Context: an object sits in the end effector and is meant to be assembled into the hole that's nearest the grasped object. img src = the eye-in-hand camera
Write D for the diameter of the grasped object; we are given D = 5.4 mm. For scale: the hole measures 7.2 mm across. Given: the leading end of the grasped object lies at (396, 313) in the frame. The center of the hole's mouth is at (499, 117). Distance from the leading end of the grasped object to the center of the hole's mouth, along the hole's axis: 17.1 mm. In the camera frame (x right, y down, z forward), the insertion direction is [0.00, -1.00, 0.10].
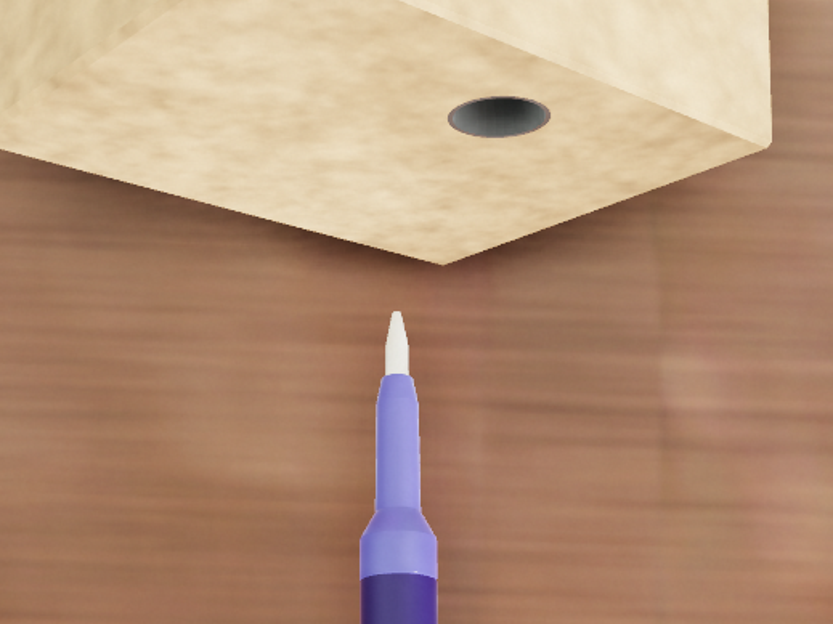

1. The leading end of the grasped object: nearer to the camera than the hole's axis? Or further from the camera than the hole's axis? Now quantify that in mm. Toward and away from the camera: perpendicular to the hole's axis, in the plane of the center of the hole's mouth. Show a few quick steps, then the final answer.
Leading end at (396, 313), hole at (499, 117)
Gap along the axis ≈ 17.1 mm
Pushed straight in, it lands at (395, 85)
Its miss has a component of 34.5 px nearer to the camera
Scale that way ≈ 5.54 px/mm
Offset = 34.5 / 5.54 = 6.2 mm
So: Nearer, 6.2 mm
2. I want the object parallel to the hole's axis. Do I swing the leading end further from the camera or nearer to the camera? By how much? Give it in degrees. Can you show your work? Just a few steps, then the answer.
If it were straight, the object would be seen about 74° from end-on
It's seen about 67° from end-on
Its tail end leans 74 - 67 = 7° nearer to the camera, so its leading end points further from the camera
So: Nearer, 7 degrees
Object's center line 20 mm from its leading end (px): (398, 582)
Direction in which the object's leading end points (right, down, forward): [0.00, -0.97, 0.22]
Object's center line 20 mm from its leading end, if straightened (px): (397, 587)
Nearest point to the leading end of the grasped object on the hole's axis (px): (501, 334)
